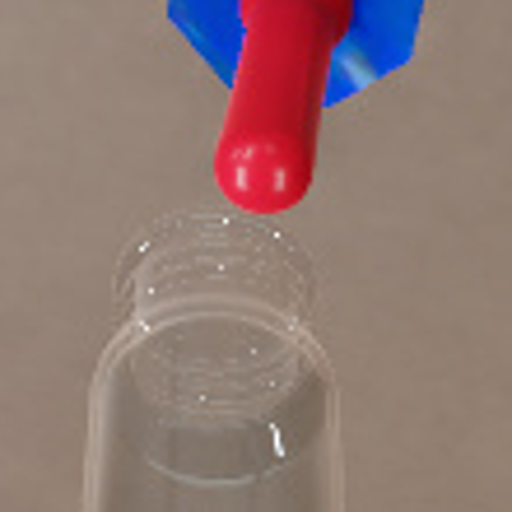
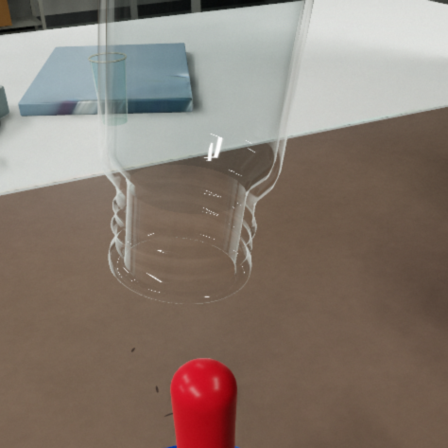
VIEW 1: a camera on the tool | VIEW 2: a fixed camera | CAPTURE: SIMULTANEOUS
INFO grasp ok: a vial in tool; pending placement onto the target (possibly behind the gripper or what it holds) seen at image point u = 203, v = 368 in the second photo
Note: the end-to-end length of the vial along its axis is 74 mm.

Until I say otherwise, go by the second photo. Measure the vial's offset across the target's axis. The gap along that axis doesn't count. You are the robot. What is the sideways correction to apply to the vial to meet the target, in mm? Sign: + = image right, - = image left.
+3.3 mm

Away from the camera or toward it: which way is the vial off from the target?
away

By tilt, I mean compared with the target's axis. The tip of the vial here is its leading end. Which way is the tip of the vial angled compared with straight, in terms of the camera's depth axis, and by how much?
Toward the camera, 2°

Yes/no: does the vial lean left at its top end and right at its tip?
no

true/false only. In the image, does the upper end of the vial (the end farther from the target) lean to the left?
false
